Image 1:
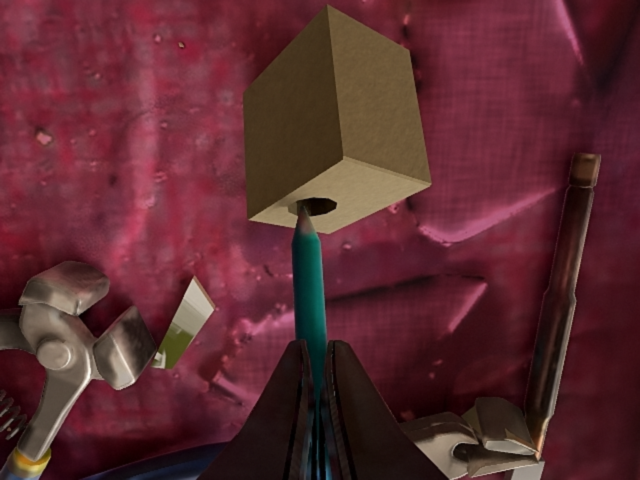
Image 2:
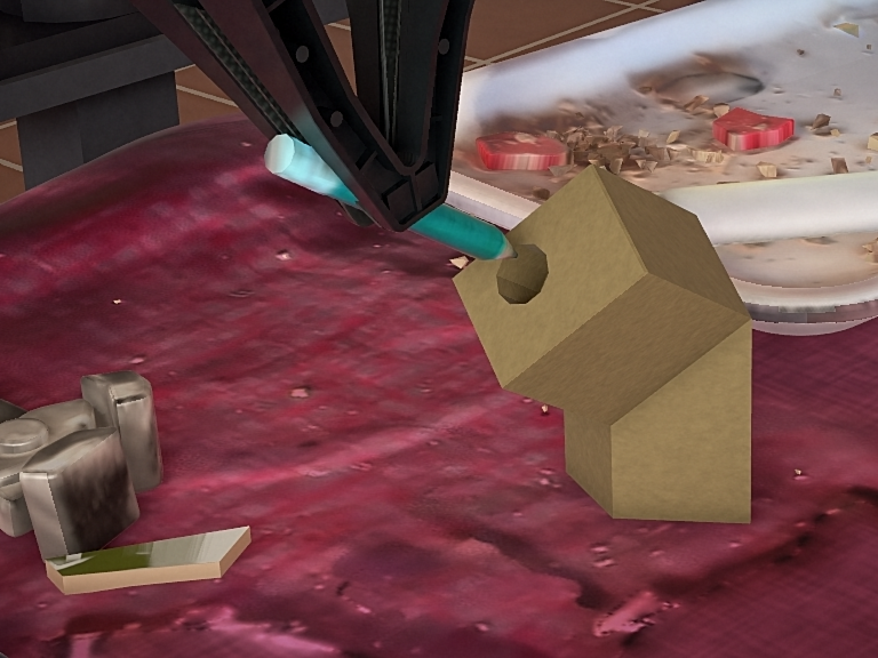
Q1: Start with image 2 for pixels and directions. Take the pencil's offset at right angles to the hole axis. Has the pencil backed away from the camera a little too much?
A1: Yes

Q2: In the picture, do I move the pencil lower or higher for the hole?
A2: Move it lower in the picture.

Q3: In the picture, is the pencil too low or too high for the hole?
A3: It's too high in the picture.

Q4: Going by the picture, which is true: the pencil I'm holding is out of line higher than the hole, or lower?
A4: higher
